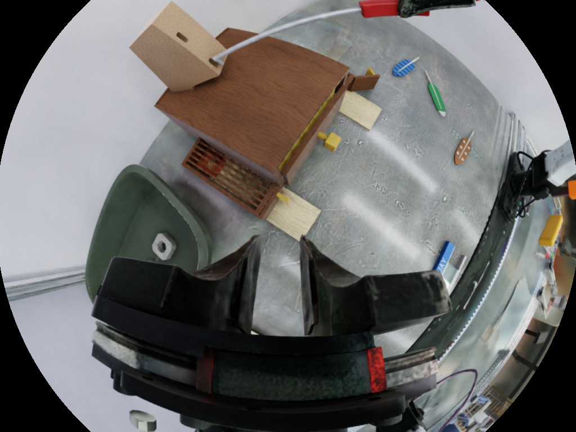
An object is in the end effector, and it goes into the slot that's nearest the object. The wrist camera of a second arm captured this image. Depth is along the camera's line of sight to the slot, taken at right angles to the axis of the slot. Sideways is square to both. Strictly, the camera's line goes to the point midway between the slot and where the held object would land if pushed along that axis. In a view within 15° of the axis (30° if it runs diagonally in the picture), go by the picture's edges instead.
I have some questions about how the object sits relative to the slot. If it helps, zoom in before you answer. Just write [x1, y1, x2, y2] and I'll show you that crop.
[180, 0, 280, 100]
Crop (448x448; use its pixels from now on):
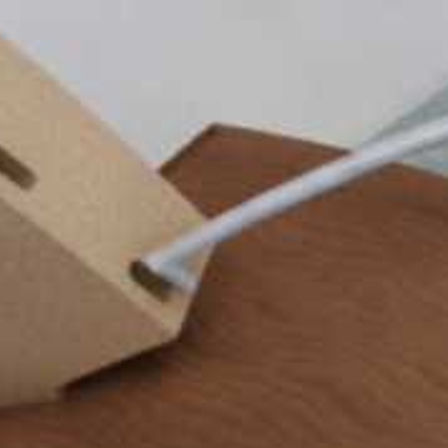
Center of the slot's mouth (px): (150, 282)
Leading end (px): (164, 275)
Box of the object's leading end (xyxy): [146, 254, 182, 295]
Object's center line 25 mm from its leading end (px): (243, 234)
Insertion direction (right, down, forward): [-0.91, -0.13, 0.40]
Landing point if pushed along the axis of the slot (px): (150, 281)
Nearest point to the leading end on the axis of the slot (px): (165, 275)
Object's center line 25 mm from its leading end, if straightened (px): (237, 246)

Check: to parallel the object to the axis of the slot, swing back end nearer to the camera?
Yes

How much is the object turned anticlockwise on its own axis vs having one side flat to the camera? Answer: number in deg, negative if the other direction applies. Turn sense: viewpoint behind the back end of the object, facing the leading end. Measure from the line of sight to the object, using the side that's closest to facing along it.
25

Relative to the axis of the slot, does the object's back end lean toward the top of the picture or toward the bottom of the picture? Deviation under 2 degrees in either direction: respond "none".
Up
